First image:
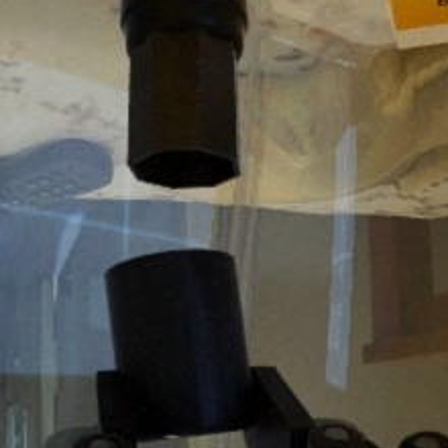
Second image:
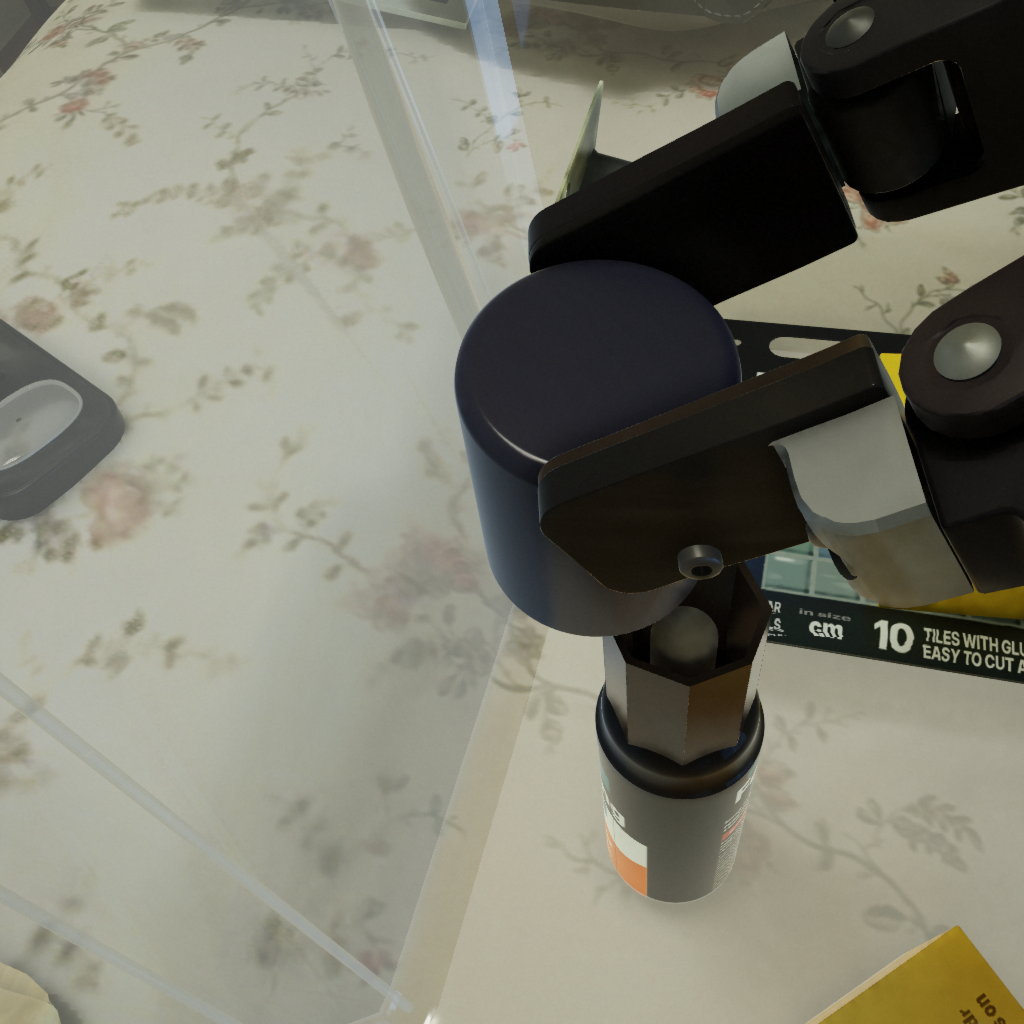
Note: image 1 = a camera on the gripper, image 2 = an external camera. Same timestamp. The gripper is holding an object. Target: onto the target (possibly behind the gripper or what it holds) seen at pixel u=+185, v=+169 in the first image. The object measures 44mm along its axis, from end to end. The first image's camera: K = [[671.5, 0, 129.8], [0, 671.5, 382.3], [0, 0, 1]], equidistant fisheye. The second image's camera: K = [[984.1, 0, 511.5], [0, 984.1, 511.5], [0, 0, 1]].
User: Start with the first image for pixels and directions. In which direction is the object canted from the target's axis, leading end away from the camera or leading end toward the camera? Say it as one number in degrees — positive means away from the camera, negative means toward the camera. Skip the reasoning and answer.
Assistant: 1
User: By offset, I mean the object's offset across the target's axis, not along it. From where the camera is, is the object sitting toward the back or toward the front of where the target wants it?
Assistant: back
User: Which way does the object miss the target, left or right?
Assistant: left
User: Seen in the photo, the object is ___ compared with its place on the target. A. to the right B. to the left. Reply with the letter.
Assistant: B
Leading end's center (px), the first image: [169, 268]
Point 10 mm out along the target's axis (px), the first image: [185, 207]
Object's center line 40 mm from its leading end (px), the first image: [189, 421]
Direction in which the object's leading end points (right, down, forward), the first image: [-0.12, -0.99, 0.08]
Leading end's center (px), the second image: [595, 533]
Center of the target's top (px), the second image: [686, 609]
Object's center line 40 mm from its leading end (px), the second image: [596, 380]
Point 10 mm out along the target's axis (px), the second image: [688, 578]
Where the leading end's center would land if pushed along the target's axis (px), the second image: [601, 605]
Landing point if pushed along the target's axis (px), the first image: [170, 189]
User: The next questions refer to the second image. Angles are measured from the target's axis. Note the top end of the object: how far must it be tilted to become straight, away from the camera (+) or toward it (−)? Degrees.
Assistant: 8°
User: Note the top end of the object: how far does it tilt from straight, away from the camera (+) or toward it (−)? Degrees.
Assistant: -8°
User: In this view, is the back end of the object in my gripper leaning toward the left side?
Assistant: No
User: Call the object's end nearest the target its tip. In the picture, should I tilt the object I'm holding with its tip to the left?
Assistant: No
